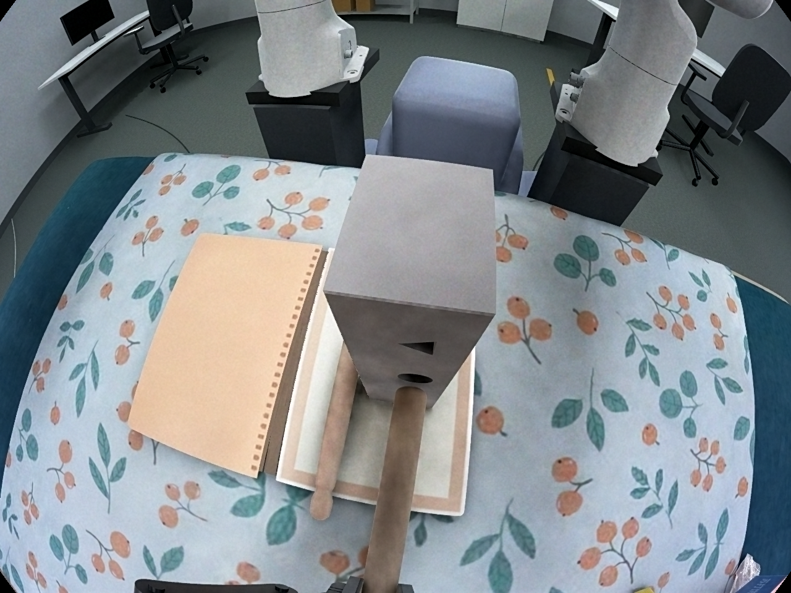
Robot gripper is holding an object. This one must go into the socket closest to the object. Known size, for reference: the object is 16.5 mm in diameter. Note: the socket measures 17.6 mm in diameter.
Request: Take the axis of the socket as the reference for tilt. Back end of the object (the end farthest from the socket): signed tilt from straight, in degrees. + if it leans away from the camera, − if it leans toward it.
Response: -5°
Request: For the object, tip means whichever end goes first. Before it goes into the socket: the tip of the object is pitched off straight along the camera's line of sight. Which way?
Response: Away from the lens
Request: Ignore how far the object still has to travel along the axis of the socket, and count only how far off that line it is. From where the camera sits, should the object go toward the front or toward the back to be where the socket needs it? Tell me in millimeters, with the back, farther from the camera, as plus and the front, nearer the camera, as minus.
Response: -10.2 mm
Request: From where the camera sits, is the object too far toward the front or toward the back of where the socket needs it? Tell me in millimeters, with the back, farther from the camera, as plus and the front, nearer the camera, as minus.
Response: +10.2 mm
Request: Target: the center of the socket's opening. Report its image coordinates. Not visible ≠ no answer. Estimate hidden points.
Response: x=415, y=378
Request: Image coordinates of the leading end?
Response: x=412, y=387
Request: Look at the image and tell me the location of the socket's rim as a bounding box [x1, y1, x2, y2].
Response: [397, 373, 432, 383]
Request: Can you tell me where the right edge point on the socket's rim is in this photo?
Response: x=432, y=380
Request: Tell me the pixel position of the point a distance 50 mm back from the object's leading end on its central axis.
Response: x=397, y=482
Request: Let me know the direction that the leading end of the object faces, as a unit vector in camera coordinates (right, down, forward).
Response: [0.15, -0.84, 0.53]
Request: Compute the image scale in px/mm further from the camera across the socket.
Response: 0.5
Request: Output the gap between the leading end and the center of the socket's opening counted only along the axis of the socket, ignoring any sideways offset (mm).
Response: 2.6 mm
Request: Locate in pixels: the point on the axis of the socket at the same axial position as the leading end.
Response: x=414, y=383
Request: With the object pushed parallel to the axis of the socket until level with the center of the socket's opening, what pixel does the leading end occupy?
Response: x=412, y=382
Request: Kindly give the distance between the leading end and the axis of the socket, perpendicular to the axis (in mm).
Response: 10.3 mm
